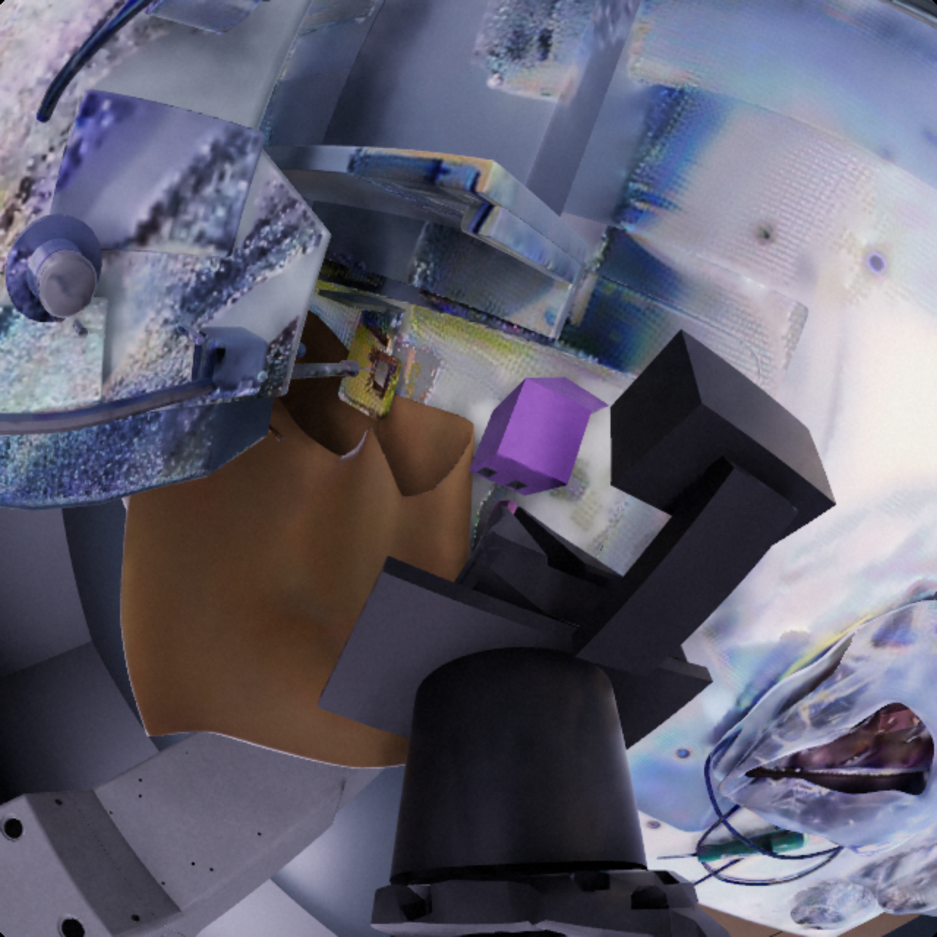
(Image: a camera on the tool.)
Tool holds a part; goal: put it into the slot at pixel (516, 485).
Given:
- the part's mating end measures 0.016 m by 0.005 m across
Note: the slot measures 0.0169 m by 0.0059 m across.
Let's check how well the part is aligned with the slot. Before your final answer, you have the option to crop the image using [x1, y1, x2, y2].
[440, 430, 590, 580]
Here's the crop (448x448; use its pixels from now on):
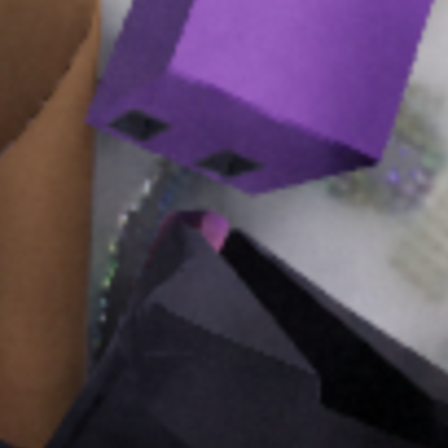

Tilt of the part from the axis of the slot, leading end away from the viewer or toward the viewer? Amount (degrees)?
0 deg

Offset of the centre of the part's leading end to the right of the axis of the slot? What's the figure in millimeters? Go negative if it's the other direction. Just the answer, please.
-1.6

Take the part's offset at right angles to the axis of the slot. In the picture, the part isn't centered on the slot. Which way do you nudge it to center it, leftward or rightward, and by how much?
Rightward, 1.6 mm

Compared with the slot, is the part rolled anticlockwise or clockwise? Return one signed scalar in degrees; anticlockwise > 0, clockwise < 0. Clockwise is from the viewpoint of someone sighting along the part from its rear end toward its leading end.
-8

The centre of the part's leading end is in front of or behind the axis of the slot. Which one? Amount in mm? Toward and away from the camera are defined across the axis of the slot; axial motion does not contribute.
Hard to tell from this view: probably between 11.0 mm in front and 4.0 mm behind. I'd look again from closer, or from another side.

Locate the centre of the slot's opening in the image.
[227, 164]

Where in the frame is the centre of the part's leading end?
[197, 214]

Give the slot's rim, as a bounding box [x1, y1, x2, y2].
[196, 152, 260, 176]

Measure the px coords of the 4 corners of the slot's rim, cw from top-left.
[196, 163], [227, 152], [260, 166], [227, 176]

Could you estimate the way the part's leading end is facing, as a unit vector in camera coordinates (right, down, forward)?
[0.36, -0.91, 0.21]

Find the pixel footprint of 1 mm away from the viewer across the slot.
1.3

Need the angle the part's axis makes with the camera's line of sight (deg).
80

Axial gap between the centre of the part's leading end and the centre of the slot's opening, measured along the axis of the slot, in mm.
10.9 mm

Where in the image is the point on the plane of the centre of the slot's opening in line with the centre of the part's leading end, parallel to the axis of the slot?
[221, 151]

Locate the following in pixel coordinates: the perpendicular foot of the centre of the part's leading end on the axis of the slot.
[204, 226]
